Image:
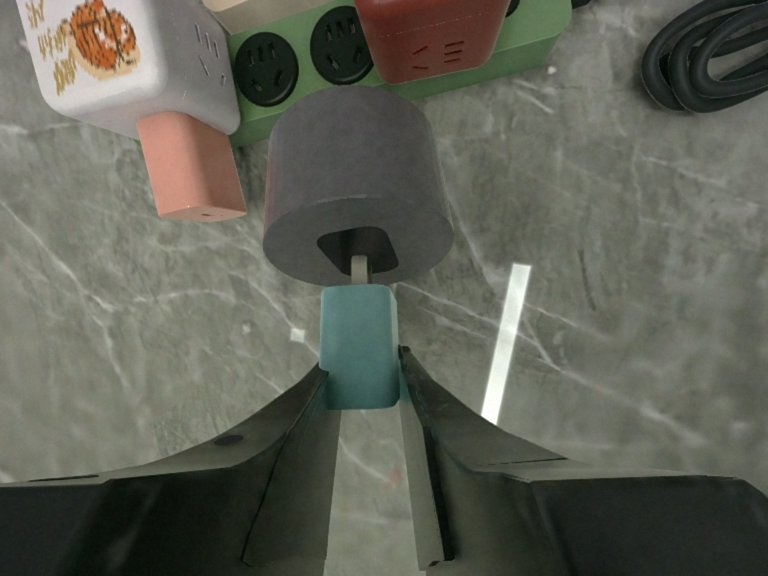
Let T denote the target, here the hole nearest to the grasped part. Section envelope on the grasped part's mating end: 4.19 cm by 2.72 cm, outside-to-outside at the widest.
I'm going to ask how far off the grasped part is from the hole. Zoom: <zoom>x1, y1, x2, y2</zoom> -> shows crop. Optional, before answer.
<zoom>200, 140, 510, 450</zoom>
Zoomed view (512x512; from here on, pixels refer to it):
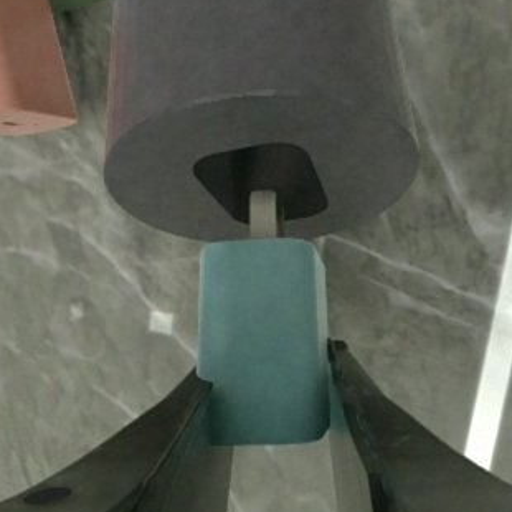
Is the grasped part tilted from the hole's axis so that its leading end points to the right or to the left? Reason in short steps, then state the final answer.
Leading end at (267, 198)
50 mm back along its center line: (269, 395)
If it were straight, that would be at (280, 394)
The difference has a component of 11.5 px to the left
At about 4.25 px/mm, that's 11.5 / 4.25 = 2.7 mm
Its rear end leans asin(2.7 / 50) = 3° that way, so its leading end points to the right
=> right
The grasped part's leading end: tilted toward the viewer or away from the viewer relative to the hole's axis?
toward
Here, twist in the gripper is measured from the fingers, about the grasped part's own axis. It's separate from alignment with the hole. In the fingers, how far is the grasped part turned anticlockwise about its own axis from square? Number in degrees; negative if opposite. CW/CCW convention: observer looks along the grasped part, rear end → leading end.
9
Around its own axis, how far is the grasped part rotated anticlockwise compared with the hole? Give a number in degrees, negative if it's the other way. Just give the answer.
-5
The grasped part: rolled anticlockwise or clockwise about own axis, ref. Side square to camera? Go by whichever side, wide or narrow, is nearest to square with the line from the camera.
anticlockwise
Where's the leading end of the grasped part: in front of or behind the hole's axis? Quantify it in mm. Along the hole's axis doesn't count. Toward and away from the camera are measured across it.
in front, 0.1 mm
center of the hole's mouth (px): (266, 190)
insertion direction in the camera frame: [-0.08, -0.93, 0.36]
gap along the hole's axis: 2.7 mm
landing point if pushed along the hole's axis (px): (267, 189)
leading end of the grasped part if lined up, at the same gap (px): (267, 199)
